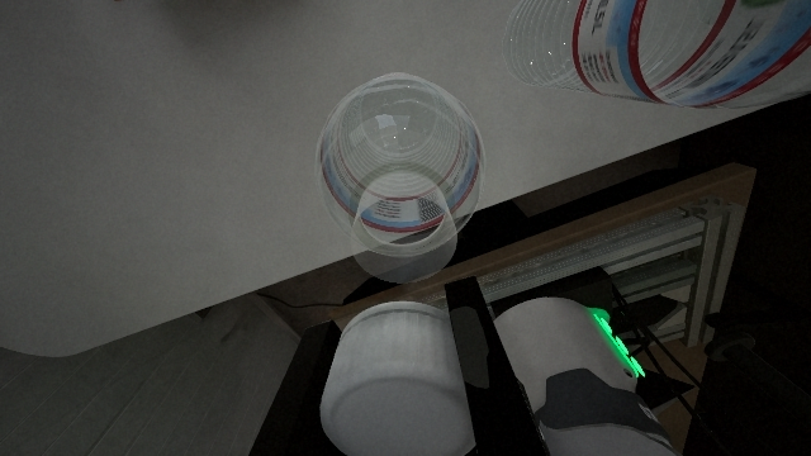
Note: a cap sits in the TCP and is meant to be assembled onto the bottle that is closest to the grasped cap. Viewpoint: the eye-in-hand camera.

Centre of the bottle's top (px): (402, 215)
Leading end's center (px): (404, 355)
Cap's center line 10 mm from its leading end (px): (403, 401)
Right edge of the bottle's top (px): (457, 213)
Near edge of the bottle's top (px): (400, 162)
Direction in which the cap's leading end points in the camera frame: [0.02, -0.38, 0.93]
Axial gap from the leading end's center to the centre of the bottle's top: 29.3 mm
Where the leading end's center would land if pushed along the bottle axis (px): (401, 266)
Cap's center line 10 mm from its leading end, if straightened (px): (406, 406)

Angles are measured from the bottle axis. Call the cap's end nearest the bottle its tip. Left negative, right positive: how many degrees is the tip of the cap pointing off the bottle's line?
3°

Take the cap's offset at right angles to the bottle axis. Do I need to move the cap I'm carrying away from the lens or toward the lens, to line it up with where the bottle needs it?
I need to move it toward the lens.

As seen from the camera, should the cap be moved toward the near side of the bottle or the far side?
near

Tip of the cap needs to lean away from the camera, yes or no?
No

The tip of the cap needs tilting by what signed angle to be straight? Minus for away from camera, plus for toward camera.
+10°
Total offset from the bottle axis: 17.8 mm
